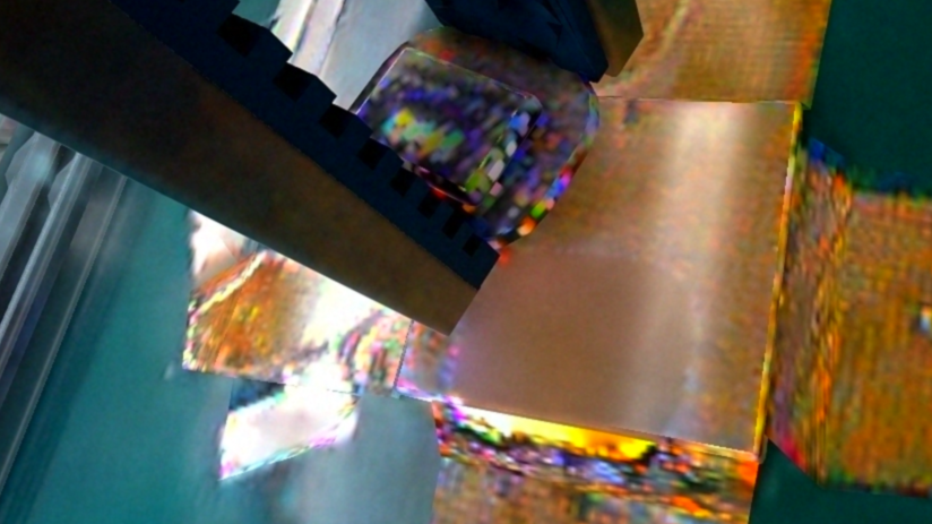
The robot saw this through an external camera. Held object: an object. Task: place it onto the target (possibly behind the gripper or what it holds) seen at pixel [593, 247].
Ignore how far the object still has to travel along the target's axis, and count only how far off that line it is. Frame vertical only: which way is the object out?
Toward the top

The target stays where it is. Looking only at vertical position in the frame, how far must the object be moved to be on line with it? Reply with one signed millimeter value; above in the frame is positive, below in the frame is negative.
-6 mm

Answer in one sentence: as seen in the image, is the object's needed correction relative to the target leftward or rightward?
Its needed correction is rightward.

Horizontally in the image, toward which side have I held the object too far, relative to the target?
The left.

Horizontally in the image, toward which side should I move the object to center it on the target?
The right.

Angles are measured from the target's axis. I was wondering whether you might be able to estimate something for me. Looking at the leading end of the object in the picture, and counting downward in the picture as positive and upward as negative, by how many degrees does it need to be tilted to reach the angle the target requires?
-3°

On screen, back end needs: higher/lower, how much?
Lower, 3°
